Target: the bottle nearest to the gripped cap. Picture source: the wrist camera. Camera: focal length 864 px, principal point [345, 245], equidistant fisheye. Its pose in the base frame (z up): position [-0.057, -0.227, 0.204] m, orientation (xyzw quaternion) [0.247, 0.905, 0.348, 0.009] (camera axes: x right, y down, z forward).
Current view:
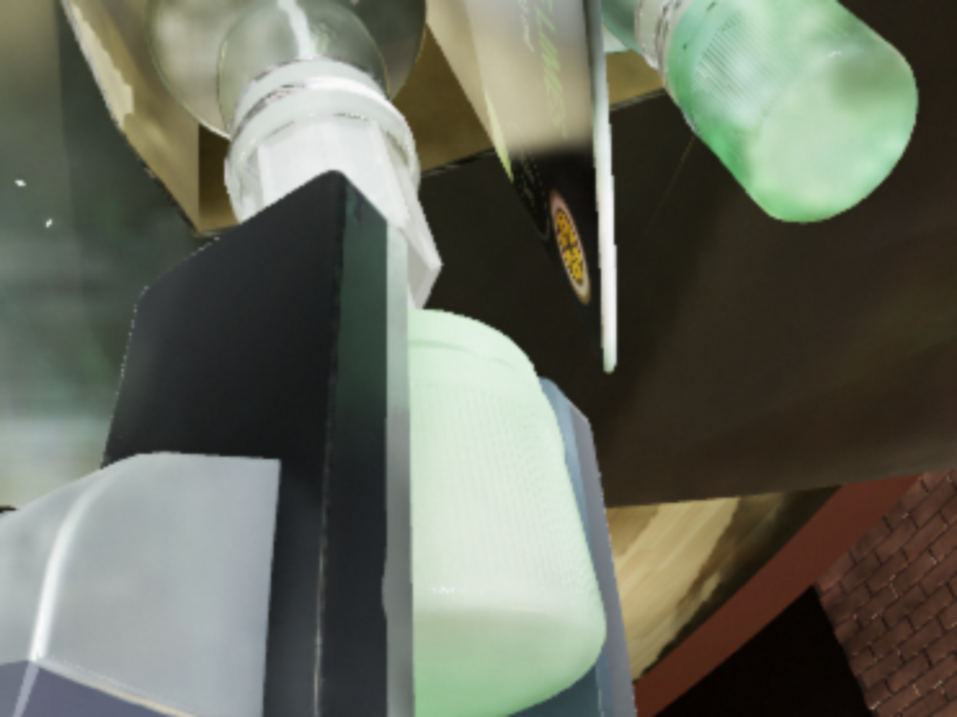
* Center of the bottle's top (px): [348, 283]
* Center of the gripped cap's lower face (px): [386, 419]
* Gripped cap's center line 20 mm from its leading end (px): [415, 647]
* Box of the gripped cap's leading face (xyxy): [230, 306, 539, 504]
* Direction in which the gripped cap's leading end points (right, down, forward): [-0.07, -0.63, 0.77]
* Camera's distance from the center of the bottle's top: 9.4 cm
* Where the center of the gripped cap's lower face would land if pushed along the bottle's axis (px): [338, 220]
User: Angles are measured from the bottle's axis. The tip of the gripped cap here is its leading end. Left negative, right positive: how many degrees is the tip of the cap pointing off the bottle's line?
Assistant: 5°
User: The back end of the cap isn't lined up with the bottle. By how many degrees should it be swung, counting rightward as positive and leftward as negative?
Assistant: +5°
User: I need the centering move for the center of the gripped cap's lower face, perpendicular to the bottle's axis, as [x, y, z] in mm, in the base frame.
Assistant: [3.1, 8.2, 0.0]
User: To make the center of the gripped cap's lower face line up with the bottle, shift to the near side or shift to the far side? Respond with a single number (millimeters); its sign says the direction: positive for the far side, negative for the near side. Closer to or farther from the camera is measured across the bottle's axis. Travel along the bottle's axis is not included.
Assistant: +9
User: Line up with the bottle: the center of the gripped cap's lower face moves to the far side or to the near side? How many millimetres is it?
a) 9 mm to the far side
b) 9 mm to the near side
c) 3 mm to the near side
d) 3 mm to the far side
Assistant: a
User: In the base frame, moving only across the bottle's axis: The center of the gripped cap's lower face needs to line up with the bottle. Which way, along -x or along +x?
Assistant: +x
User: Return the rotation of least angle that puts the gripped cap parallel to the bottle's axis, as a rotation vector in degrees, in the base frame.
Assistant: [-3, -4, 0]
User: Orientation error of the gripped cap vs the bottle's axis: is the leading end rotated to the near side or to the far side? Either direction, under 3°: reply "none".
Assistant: none
